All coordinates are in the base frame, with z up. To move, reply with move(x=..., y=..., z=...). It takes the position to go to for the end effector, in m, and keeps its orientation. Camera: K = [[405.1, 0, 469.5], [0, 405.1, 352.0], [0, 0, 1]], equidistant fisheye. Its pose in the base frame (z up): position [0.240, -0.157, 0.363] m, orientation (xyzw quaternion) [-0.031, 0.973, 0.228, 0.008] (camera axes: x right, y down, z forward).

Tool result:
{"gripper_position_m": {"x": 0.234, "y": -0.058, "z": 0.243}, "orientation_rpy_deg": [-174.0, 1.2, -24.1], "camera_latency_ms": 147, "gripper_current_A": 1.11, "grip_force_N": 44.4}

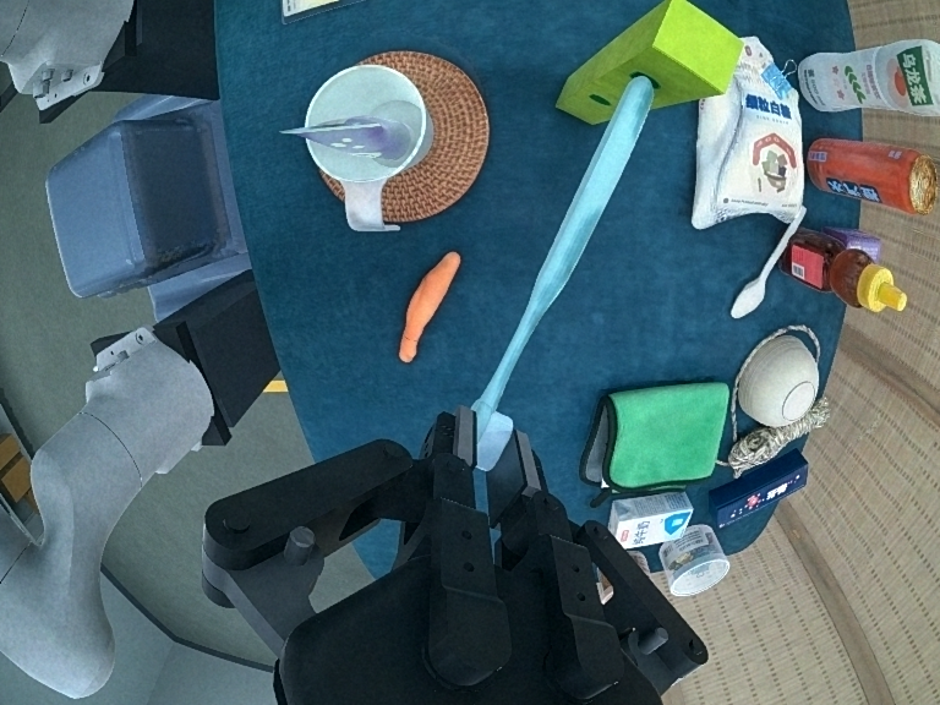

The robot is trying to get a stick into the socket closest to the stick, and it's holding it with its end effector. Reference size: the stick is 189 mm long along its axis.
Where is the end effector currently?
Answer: {"x": 0.234, "y": -0.058, "z": 0.243}
